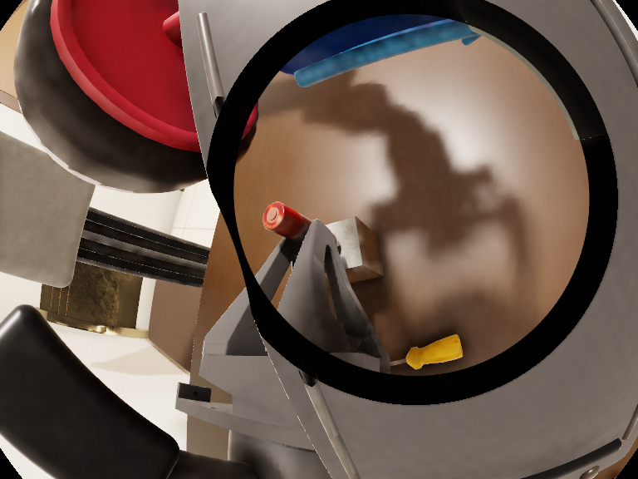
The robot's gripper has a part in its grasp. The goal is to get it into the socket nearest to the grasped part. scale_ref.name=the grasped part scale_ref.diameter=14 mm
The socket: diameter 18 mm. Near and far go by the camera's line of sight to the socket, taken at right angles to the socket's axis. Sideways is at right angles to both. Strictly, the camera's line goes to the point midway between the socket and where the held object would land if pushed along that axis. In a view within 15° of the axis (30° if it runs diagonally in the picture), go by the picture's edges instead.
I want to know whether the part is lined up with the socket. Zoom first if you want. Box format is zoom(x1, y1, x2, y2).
zoom(270, 170, 380, 280)
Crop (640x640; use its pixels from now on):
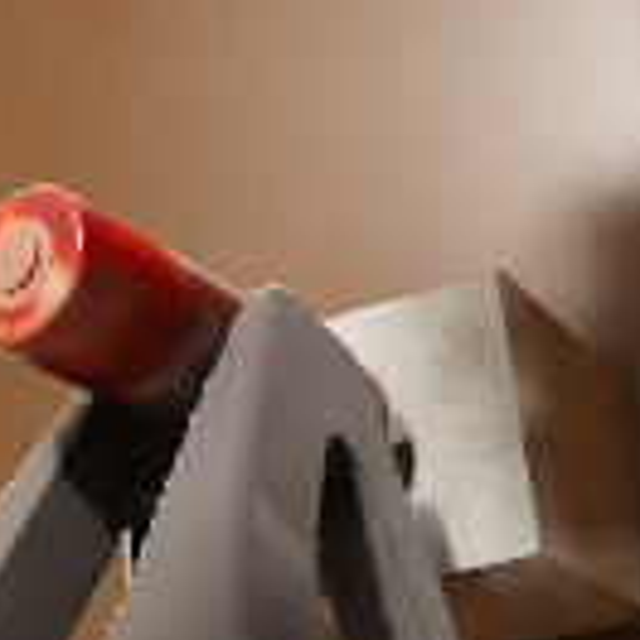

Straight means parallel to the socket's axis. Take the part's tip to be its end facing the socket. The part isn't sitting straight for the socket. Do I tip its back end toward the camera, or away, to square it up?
Toward

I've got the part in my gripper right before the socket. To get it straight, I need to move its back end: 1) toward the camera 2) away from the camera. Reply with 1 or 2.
1

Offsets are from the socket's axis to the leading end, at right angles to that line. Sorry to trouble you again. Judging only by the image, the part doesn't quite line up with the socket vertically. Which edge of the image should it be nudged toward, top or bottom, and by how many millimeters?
Bottom, 3.9 mm

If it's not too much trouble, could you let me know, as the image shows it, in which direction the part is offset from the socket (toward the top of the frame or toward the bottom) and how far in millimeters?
Toward the top of the frame, 3.9 mm

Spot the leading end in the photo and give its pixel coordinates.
[333, 425]

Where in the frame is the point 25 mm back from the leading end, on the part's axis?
[192, 353]

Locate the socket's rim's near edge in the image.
[405, 503]

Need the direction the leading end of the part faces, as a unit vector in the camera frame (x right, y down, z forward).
[0.54, 0.27, 0.80]

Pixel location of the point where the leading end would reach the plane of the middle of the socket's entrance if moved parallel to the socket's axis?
[357, 438]

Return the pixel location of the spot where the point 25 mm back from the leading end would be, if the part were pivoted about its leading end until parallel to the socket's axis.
[206, 357]

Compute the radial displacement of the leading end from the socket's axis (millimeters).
3.9
